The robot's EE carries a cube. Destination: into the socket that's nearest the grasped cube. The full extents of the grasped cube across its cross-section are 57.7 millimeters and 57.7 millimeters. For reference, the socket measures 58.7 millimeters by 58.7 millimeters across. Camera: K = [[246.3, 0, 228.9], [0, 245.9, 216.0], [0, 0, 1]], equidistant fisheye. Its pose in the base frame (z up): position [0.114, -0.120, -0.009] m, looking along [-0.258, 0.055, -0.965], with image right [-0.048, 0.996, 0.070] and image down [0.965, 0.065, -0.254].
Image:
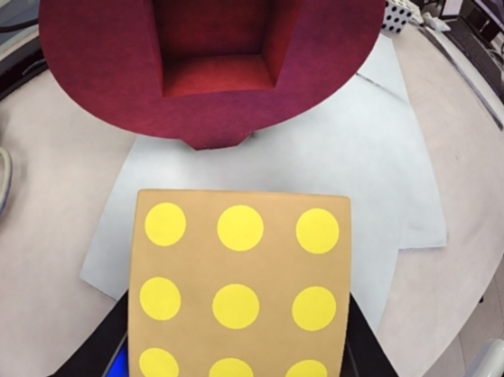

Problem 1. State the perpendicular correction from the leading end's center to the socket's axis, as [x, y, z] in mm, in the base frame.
[-0.4, 1.6, 19.5]
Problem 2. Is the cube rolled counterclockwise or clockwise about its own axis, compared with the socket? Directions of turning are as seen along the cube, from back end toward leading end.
Counterclockwise
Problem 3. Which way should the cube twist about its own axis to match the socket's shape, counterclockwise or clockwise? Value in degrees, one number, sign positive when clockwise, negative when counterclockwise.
9
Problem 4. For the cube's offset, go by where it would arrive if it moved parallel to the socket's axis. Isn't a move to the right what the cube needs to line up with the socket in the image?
Yes
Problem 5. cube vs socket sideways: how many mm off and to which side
6 mm, left
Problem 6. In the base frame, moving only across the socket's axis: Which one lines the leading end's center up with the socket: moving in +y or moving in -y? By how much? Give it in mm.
+y, 2 mm
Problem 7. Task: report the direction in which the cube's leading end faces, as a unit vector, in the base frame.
[-1.00, 0.00, 0.09]
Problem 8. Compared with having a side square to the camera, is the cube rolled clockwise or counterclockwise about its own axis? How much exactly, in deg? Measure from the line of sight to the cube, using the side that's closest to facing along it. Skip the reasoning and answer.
Counterclockwise, 2°
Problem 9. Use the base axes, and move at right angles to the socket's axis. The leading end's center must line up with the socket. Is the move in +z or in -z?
+z
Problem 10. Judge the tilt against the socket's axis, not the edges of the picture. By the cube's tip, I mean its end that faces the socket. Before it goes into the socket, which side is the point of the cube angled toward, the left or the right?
It's angled toward the right.
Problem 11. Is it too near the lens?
No
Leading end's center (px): [245, 211]
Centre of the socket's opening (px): [223, 46]
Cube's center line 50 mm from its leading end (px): [237, 347]
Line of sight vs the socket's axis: 37°
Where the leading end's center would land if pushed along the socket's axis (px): [217, 78]
